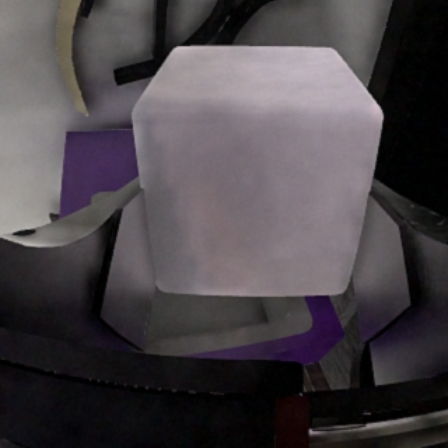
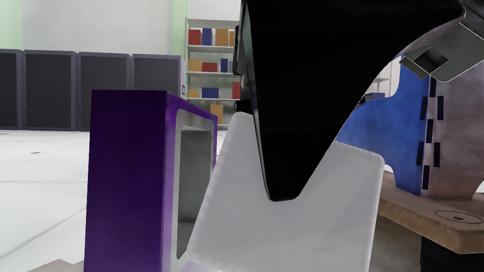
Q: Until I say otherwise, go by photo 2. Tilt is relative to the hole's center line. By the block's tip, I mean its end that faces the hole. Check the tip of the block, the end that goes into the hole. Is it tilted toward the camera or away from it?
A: Toward the camera
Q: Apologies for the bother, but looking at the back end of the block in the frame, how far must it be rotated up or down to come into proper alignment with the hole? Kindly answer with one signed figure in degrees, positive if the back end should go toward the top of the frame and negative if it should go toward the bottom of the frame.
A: +14.6°
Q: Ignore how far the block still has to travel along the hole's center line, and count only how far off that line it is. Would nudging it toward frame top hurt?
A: No
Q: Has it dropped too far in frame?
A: Yes
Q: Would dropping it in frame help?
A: No
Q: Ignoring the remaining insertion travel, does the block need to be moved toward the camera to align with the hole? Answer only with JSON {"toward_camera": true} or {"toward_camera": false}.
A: {"toward_camera": false}
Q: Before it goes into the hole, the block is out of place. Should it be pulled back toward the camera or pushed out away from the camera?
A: Pushed out
